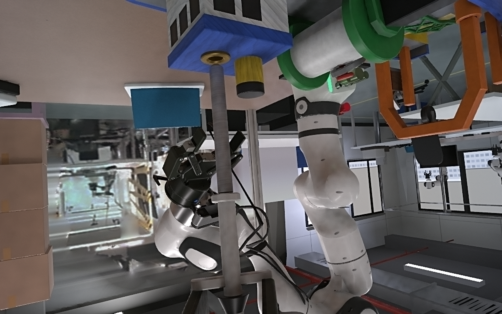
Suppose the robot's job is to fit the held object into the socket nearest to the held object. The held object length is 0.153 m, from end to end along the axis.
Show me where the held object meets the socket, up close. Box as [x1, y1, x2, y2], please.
[170, 30, 270, 130]
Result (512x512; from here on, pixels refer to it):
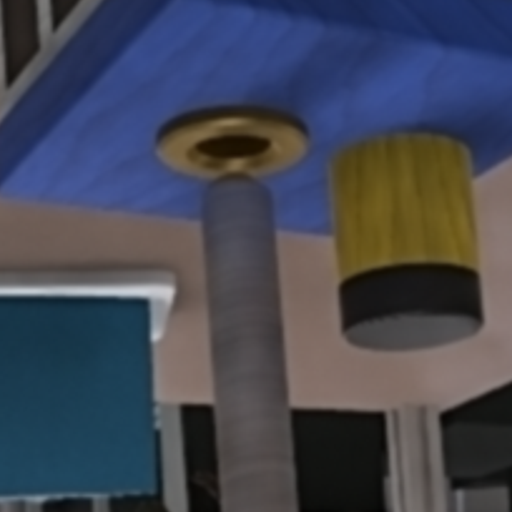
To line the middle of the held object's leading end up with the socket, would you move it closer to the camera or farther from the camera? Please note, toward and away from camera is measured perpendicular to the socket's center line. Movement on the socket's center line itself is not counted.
farther
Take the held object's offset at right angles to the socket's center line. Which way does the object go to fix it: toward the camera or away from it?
Away from the camera, 3 mm.
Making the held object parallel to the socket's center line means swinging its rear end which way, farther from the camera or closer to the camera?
farther
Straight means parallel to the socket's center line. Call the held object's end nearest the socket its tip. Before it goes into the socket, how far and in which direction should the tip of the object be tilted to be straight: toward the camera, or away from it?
7° toward the camera
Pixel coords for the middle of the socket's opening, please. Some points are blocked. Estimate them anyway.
(233, 153)
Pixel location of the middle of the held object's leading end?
(235, 182)
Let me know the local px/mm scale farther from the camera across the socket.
3.4
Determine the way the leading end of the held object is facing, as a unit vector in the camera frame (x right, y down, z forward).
[-0.09, -0.98, 0.18]
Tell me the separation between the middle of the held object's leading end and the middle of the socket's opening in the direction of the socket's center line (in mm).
4 mm
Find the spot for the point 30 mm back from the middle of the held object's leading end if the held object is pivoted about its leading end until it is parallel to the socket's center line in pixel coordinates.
(255, 452)
